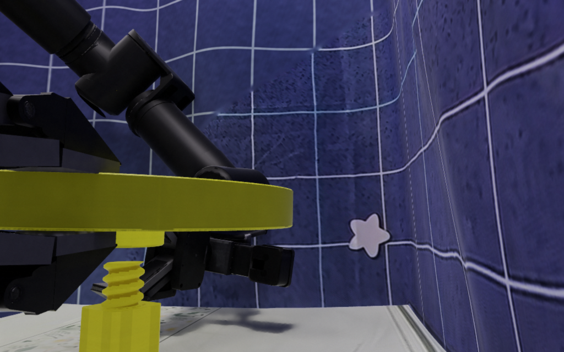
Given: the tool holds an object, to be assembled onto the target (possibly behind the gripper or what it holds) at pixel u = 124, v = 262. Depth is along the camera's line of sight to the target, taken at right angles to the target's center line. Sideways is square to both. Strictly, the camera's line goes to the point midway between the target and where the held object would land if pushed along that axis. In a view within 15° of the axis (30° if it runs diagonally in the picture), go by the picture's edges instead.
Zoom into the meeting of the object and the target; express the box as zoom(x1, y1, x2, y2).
zoom(70, 170, 200, 300)
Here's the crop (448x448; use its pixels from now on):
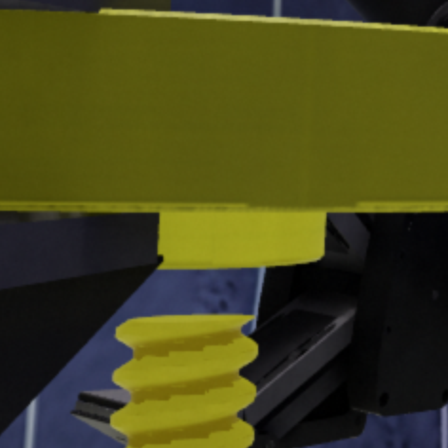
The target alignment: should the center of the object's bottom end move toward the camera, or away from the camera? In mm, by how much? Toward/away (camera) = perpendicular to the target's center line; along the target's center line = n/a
Hard to tell from this view: somewhere between 21.0 mm toward and 1.0 mm away. A closer look or another angle would help.
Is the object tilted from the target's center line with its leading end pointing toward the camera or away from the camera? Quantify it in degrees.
Away, 4°
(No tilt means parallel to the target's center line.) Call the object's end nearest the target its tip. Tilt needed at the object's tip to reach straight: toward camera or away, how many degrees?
Toward, 4°
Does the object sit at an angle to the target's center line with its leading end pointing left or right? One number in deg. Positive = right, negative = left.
0
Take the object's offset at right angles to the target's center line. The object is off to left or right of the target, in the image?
Right
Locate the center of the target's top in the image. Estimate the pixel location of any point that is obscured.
(188, 318)
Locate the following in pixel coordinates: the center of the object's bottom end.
(197, 258)
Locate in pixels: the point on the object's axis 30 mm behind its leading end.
(207, 82)
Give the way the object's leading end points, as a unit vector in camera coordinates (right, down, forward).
[-0.02, 1.00, -0.09]
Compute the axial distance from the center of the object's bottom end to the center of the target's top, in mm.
9.6 mm
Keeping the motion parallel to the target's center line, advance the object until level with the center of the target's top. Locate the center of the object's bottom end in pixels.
(194, 315)
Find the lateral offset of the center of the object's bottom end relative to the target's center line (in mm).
7.6 mm
